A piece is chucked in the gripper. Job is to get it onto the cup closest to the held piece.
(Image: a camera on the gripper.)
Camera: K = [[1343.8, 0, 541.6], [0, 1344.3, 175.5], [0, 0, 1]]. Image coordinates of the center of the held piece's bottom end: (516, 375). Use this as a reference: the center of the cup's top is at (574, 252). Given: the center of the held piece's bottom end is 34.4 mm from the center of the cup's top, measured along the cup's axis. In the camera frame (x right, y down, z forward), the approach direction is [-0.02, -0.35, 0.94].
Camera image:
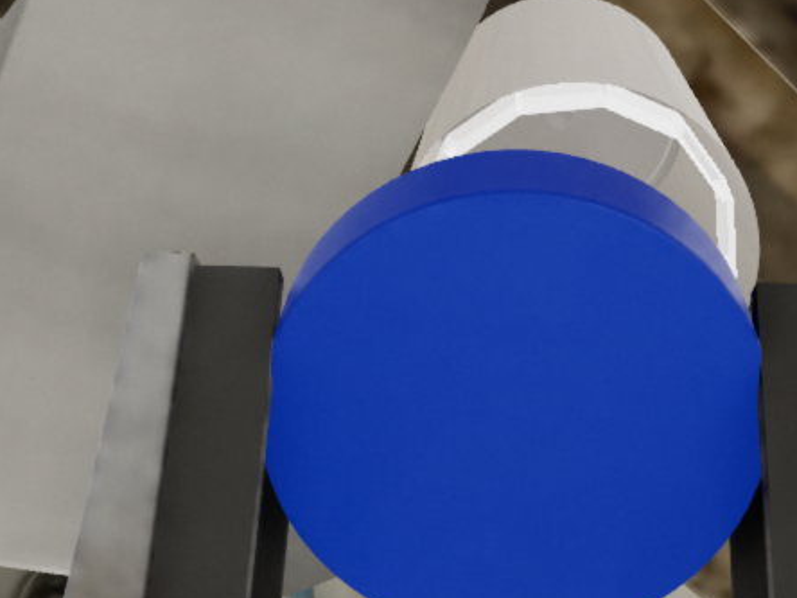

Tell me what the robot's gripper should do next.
Shift the piece 6.9 mm right and 2.8 mm away from the camera. Then guide it straight on.
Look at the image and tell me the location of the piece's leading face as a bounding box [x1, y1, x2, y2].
[275, 149, 753, 575]
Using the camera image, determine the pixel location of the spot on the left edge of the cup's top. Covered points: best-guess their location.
(409, 261)
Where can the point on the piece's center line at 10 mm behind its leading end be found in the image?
(516, 430)
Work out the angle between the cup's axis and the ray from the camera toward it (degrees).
24.0°
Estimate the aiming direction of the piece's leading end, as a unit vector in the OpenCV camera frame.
[-0.02, -0.35, 0.94]
